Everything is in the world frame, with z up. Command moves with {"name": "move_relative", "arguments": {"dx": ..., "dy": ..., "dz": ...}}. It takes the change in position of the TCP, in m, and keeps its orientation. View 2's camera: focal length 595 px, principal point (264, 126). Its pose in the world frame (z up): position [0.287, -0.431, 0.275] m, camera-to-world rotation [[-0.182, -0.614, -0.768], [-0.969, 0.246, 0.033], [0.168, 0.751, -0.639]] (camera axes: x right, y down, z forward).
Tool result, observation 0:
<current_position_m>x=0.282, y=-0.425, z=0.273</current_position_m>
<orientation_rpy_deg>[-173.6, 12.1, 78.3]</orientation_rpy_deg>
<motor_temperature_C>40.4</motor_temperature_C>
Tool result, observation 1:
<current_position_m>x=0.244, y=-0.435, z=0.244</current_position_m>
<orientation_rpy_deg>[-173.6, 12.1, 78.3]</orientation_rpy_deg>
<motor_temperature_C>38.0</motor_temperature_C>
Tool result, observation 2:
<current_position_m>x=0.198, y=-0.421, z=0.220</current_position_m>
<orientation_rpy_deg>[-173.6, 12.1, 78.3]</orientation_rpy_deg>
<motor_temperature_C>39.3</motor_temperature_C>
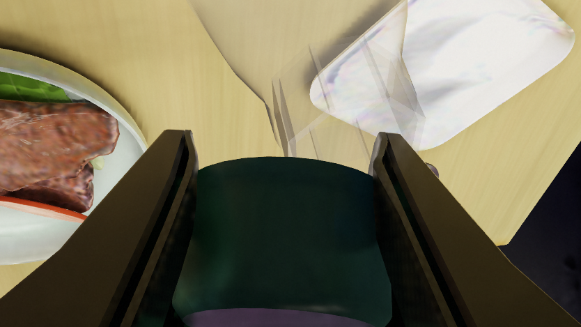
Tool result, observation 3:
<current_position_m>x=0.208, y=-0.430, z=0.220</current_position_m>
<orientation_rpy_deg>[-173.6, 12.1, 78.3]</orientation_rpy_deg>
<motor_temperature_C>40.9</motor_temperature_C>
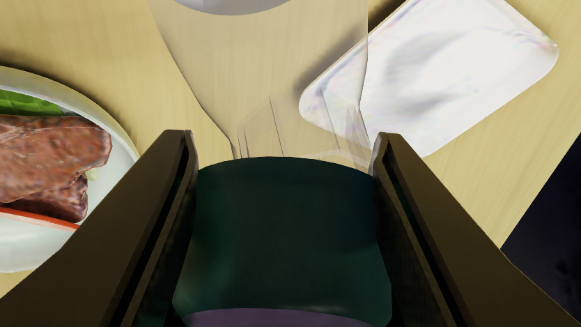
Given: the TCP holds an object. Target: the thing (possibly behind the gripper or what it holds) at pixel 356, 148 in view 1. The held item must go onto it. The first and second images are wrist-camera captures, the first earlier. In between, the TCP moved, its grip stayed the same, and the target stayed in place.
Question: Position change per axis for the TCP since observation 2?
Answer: x=0.010, y=-0.009, z=0.000
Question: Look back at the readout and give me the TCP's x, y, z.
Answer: x=0.208, y=-0.430, z=0.220
